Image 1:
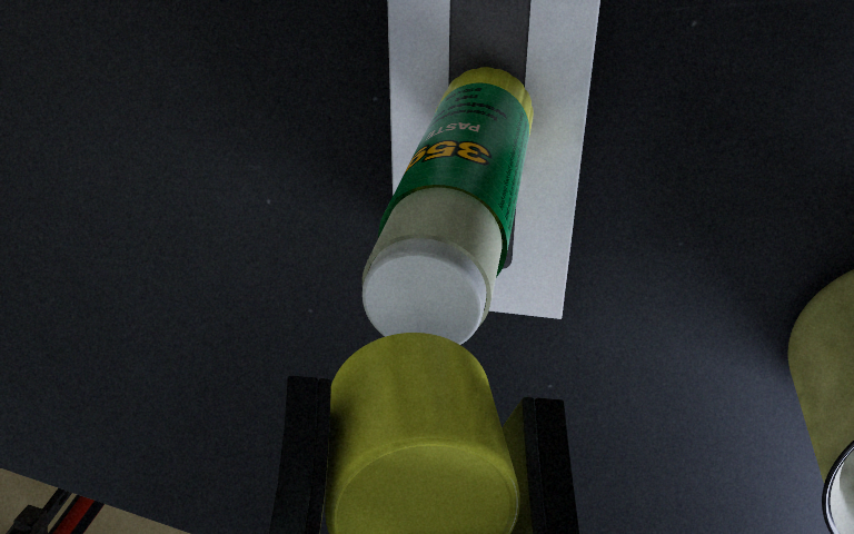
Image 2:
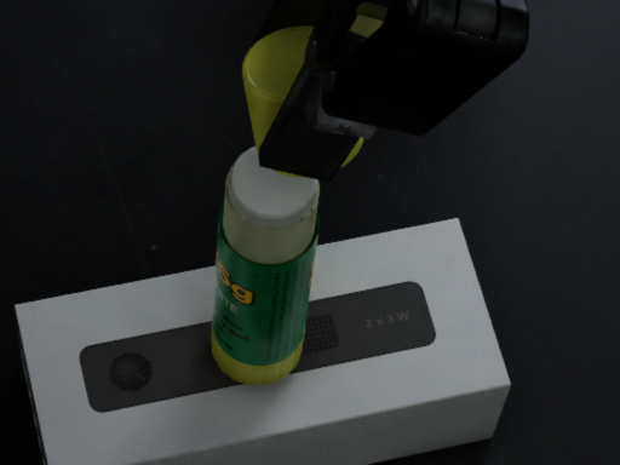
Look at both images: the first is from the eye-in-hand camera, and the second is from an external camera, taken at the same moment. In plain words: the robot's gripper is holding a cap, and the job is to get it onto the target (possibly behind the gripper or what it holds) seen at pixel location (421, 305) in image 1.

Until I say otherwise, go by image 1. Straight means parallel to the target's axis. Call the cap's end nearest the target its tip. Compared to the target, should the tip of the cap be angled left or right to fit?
Right.
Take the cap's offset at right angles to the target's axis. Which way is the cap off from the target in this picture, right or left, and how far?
Right, 3.7 mm
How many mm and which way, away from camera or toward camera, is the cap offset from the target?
9.2 mm away from the camera.
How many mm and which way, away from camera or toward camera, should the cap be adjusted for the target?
9.2 mm toward the camera.
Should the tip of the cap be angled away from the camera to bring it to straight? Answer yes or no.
no
